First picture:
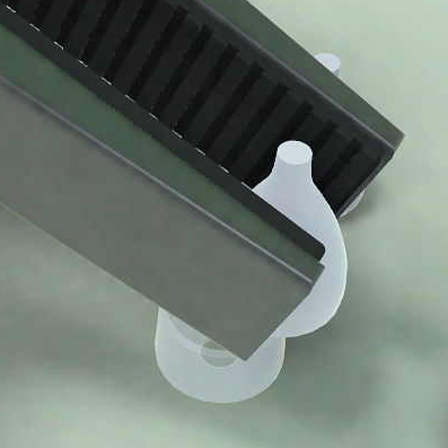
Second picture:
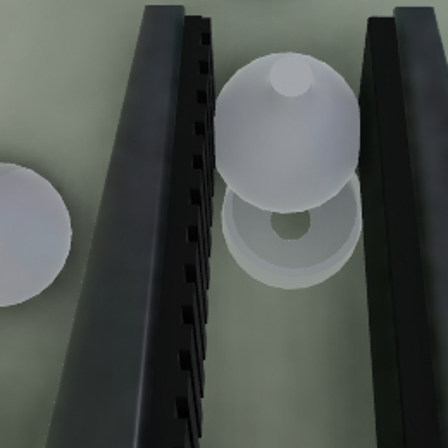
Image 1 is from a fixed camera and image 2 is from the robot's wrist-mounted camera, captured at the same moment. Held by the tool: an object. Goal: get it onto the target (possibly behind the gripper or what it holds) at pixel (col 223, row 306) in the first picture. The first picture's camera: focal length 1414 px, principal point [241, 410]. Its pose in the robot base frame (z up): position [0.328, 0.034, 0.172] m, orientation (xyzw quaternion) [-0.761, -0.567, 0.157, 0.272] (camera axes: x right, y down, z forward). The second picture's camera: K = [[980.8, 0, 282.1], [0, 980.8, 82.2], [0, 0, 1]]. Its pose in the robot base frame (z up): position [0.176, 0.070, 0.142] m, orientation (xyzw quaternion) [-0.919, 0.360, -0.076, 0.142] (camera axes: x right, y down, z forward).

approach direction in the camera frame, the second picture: [-0.04, 0.32, 0.95]
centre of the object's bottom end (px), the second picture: [285, 140]
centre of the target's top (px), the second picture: [294, 205]

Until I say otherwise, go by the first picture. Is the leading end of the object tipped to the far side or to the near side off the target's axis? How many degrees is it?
near side, 1 deg
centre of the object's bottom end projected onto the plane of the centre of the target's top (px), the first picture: [271, 317]
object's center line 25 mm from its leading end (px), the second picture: [291, 79]

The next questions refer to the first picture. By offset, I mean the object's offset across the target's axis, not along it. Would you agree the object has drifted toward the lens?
Yes

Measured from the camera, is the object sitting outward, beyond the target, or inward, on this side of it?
Inward
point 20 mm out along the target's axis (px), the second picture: [302, 171]
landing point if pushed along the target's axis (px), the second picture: [283, 153]
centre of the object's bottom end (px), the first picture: [275, 287]
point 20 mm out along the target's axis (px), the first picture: [232, 212]
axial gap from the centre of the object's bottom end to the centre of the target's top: 6.9 mm
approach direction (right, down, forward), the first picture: [-0.07, 0.59, 0.80]
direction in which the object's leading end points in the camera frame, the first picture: [-0.08, 0.60, 0.79]
